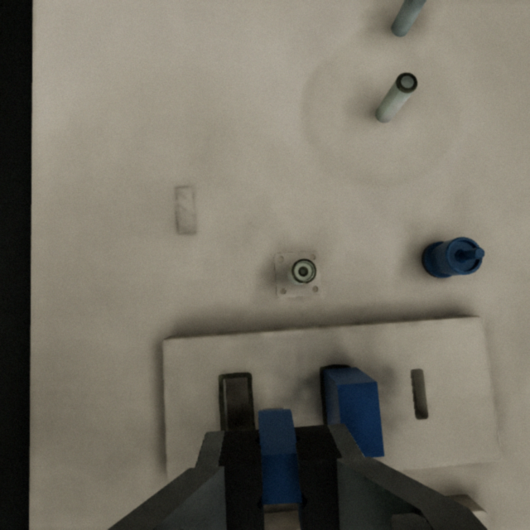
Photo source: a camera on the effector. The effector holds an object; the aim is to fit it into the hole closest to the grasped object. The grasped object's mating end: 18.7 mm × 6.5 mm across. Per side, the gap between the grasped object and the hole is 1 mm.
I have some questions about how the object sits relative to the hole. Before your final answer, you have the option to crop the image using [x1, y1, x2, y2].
[160, 290, 400, 530]
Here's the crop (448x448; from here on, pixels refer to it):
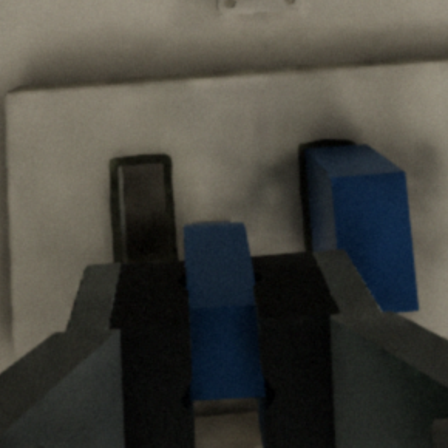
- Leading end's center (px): (214, 281)
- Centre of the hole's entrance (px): (143, 221)
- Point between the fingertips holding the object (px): (217, 300)
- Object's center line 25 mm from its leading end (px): (224, 346)
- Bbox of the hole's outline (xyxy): [116, 162, 170, 281]
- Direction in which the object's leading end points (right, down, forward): [-0.02, 0.25, 0.97]
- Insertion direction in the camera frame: [-0.04, 0.10, 0.99]
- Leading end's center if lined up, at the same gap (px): (140, 243)
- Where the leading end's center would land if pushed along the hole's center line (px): (210, 255)
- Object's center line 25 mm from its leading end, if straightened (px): (228, 380)
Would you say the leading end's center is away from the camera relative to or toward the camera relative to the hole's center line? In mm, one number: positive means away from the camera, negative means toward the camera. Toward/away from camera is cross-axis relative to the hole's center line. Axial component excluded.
6.3
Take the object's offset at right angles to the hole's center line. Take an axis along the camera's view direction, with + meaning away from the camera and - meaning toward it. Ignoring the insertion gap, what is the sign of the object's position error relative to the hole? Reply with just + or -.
+
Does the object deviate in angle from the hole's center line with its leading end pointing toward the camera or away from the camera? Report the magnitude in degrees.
Away, 9°
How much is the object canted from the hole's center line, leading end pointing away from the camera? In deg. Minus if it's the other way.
9
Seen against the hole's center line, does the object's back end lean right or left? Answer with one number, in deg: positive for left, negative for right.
1
